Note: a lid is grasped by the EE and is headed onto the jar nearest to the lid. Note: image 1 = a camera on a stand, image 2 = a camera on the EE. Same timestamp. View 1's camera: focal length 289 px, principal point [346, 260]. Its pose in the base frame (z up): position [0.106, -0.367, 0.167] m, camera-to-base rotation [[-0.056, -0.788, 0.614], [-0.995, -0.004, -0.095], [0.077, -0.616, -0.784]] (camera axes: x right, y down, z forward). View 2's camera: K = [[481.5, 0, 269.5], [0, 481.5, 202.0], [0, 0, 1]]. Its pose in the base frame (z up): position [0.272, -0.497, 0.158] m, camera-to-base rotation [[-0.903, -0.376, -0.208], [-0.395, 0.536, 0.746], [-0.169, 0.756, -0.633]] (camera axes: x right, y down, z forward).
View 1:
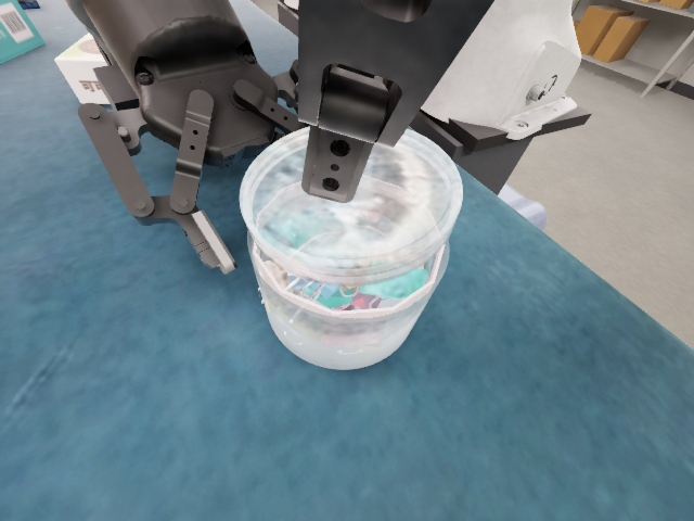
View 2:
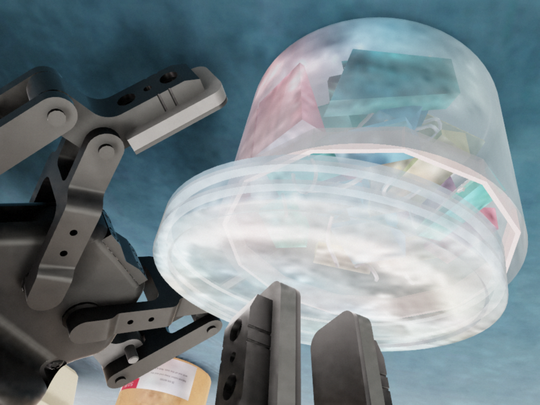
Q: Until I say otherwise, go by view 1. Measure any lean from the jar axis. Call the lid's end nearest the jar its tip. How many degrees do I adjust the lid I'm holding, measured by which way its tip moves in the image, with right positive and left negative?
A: -6°

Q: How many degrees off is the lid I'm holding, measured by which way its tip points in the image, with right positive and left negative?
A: 6°

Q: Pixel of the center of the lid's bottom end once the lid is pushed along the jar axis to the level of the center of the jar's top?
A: [348, 211]

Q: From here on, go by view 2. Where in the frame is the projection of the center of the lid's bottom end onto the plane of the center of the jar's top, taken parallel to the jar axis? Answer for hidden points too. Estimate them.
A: [326, 235]

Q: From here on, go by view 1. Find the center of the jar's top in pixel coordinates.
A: [350, 230]

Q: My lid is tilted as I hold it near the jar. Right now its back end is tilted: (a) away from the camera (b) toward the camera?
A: b

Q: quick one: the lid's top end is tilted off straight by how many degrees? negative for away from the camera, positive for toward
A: +3°

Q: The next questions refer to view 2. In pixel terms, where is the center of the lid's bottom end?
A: [324, 258]

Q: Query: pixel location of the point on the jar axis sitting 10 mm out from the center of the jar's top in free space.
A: [360, 276]

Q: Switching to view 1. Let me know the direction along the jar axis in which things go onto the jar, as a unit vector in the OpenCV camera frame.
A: [-0.08, 0.62, 0.78]

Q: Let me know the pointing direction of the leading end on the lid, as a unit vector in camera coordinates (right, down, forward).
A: [0.04, 0.58, 0.81]

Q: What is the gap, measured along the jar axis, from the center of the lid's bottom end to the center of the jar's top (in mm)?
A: 8.9

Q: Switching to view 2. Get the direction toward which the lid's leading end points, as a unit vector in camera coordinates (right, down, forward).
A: [0.18, -0.83, 0.53]

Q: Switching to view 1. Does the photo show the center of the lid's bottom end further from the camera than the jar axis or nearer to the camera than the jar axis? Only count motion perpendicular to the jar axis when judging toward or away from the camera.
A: Further

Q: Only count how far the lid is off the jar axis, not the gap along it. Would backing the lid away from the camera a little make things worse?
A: Yes

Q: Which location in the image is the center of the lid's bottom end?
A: [350, 198]

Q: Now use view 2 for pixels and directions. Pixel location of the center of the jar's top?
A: [362, 250]

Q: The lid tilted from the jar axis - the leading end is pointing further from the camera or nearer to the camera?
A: Nearer

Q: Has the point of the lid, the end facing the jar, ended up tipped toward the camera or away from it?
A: Toward the camera
